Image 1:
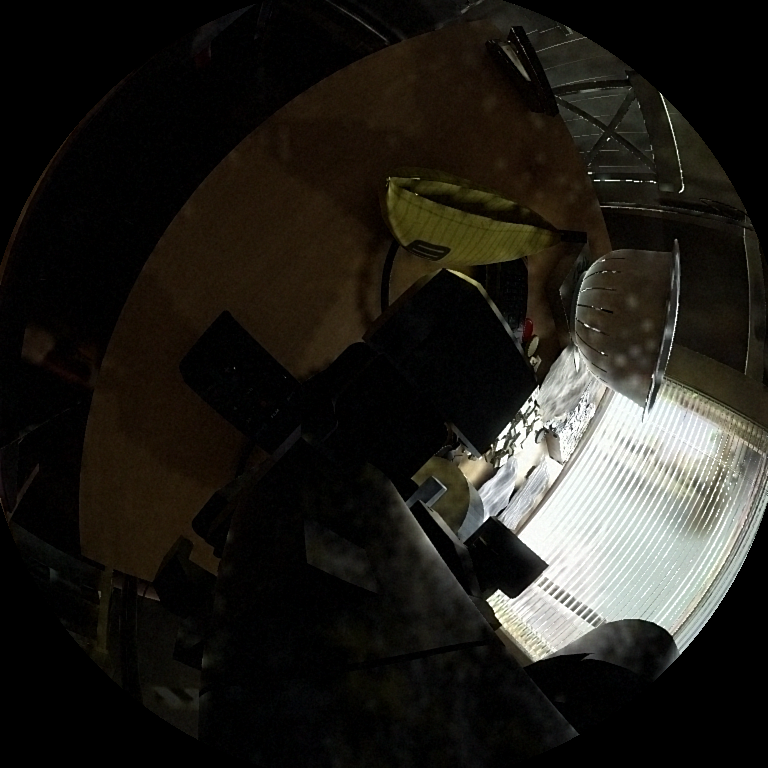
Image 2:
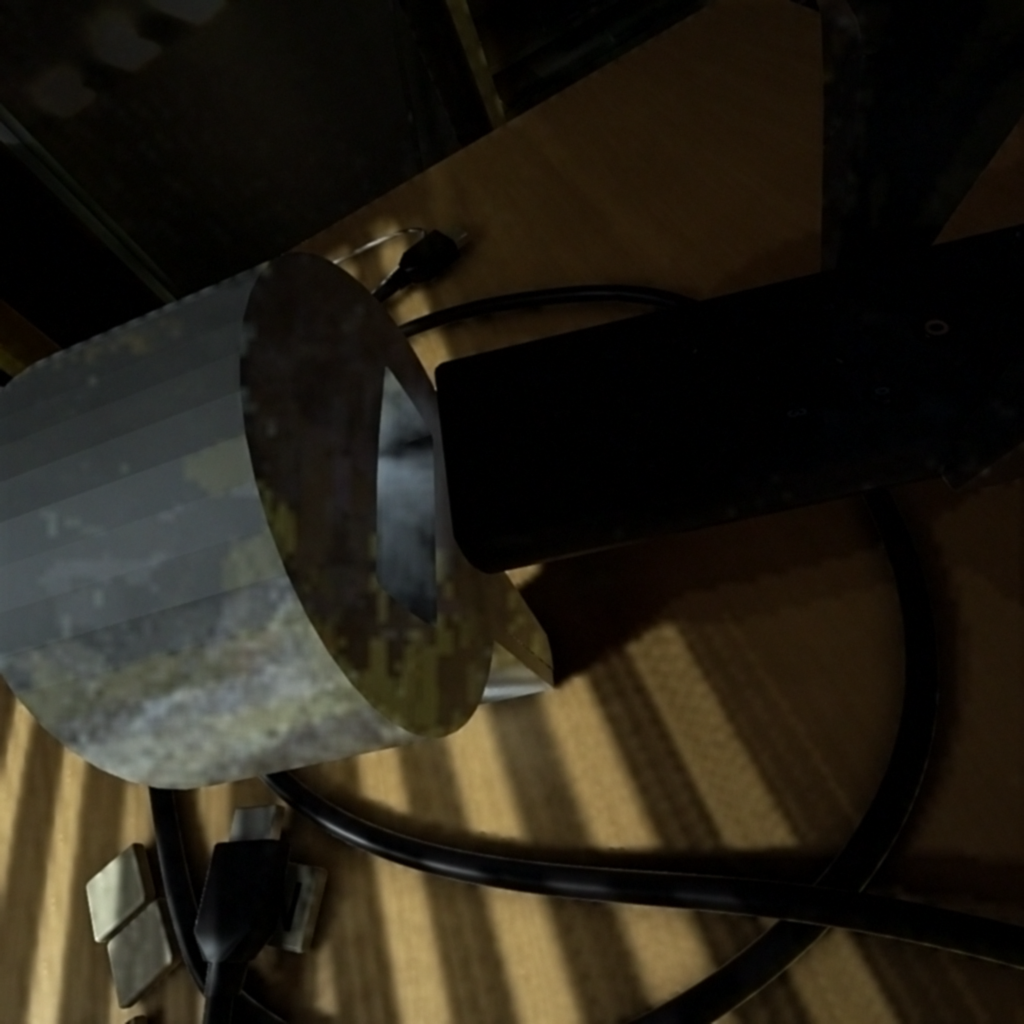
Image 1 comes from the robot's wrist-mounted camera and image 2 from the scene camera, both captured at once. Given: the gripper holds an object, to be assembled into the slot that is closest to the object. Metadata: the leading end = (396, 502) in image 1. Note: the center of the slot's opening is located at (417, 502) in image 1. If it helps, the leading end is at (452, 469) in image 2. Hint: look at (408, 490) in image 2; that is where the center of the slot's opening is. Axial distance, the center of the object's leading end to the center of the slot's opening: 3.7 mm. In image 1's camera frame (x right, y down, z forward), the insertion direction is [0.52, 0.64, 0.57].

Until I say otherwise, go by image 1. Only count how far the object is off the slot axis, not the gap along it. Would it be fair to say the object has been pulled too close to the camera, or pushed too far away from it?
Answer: pushed

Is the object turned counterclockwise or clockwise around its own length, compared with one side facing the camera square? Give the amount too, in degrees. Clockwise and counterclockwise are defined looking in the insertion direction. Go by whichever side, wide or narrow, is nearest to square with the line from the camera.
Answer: Clockwise, 11°

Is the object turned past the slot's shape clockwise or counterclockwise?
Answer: counterclockwise

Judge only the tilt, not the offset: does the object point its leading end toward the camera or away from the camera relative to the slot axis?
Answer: Toward

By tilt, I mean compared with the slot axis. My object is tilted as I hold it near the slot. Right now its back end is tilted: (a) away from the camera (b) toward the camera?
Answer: a

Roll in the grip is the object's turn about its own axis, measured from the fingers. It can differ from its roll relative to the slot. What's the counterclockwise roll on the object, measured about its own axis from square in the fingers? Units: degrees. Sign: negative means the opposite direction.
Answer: 5
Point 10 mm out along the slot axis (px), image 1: (411, 498)
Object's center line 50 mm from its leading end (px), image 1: (353, 471)
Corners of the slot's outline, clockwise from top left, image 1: (389, 513), (432, 474), (448, 490), (401, 531)
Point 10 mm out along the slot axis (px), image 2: (460, 474)
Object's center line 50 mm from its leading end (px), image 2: (699, 412)
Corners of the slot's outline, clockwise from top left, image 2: (382, 360), (432, 431), (437, 636), (372, 580)
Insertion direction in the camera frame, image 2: [-0.94, 0.27, 0.22]
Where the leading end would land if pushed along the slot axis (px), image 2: (435, 474)
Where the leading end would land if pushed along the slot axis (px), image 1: (398, 503)
